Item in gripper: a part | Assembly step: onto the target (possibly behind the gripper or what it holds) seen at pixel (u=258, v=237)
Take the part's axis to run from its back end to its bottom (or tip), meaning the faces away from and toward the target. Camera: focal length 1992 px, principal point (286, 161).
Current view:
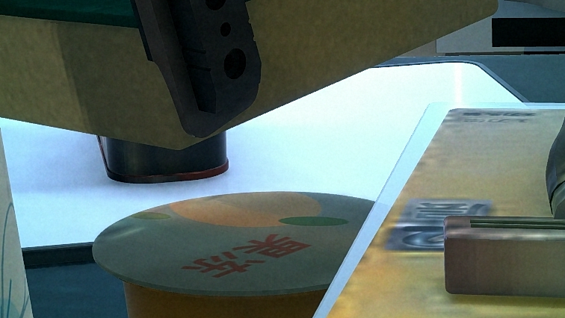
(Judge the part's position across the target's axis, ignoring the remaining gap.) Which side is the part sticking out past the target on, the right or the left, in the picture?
left
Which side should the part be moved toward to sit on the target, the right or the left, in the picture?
right
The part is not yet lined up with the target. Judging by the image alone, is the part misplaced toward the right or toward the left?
Toward the left
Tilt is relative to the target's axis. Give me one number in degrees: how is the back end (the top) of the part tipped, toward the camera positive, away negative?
+3°
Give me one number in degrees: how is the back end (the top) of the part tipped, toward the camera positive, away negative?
+3°
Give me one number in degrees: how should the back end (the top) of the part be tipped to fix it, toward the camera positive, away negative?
-3°
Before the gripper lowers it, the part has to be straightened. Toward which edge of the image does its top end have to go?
Right
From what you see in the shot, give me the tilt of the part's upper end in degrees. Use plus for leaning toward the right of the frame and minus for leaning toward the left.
-5°
